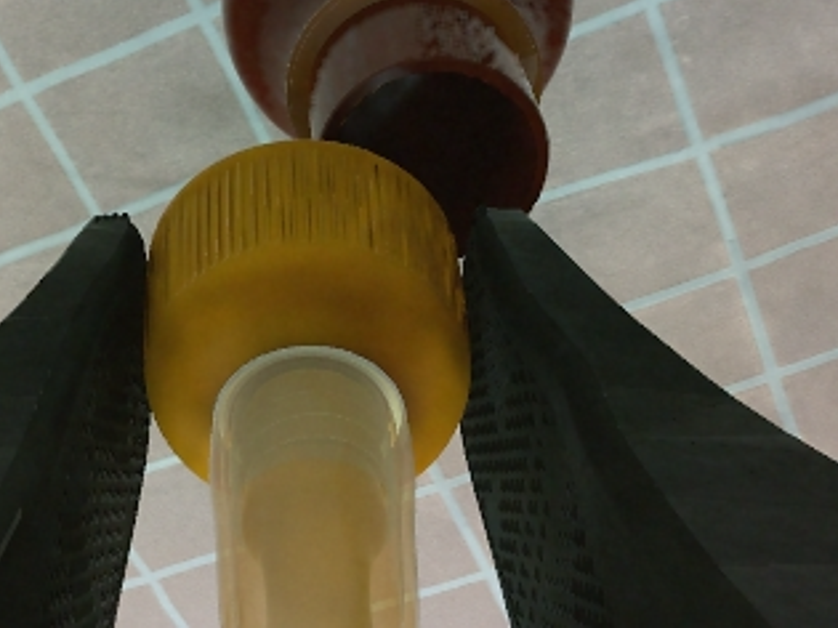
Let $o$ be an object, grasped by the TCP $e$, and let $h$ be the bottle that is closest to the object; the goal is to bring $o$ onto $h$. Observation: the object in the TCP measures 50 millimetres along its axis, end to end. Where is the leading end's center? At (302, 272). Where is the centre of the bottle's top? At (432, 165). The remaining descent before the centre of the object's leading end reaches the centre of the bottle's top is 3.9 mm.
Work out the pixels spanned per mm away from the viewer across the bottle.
8.4

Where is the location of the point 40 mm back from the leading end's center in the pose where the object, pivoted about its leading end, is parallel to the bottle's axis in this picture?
(306, 582)

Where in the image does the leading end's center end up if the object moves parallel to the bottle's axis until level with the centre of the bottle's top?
(302, 252)

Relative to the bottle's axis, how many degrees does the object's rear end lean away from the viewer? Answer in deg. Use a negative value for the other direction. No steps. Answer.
1

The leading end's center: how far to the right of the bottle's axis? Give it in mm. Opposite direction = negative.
-15

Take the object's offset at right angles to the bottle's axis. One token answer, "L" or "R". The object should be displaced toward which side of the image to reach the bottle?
R

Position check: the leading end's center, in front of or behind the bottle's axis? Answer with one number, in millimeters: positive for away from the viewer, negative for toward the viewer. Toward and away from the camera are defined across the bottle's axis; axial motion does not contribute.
9

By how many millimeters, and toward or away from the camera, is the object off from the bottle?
9 mm away from the camera.

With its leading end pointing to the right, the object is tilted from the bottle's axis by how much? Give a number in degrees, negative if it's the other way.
0
